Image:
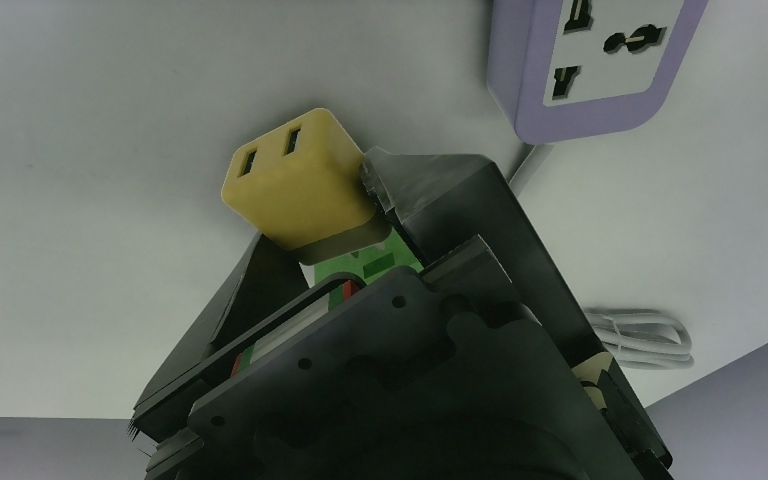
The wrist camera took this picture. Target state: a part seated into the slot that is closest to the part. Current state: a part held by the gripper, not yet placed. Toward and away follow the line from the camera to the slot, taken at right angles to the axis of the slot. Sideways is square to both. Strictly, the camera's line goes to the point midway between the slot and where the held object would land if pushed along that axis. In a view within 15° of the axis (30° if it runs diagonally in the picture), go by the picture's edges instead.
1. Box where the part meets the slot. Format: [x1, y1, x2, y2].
[290, 150, 440, 300]
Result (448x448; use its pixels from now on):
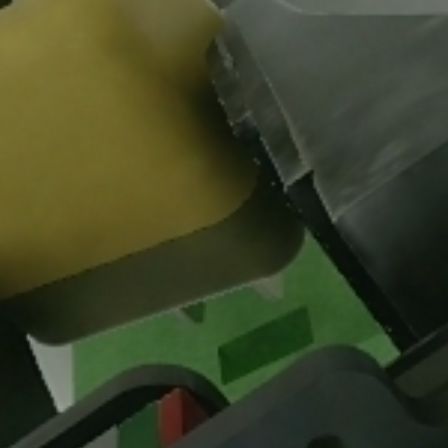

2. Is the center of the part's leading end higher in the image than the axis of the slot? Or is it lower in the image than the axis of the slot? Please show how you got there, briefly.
Leading end at (239, 302), slot at (264, 345)
Gap along the axis ≈ 8.8 mm
Pushed straight in, it lands at (271, 333)
Its miss has a component of 12.9 px up in the image
Scale that way ≈ 6.97 px/mm
Offset = 12.9 / 6.97 = 1.9 mm
Answer: Higher

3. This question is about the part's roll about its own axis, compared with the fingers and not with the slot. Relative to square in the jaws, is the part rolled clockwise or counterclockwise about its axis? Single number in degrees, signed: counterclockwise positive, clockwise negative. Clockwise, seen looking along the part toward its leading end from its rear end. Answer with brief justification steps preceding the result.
Across its leading end, its midline runs from (196, 316) to (284, 287)
Square in the fingers, that would run from (198, 330) to (281, 273)
So it's rolled about 21° clockwise
Answer: -21

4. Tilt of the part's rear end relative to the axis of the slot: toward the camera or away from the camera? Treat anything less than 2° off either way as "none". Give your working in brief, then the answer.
If it were straight, the part would be seen about 48° from end-on
It's seen about 47° from end-on
Its rear end leans 48 - 47 = 1° toward the camera, so its leading end points away from the camera
Answer: none

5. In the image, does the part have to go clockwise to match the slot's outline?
No.

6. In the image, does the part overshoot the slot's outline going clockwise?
Yes.

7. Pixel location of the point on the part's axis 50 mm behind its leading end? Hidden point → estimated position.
(9, 71)

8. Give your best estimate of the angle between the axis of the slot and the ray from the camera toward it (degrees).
45°

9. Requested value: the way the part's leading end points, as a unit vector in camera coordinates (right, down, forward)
[0.49, 0.53, 0.69]

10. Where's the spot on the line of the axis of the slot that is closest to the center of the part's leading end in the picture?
(232, 313)
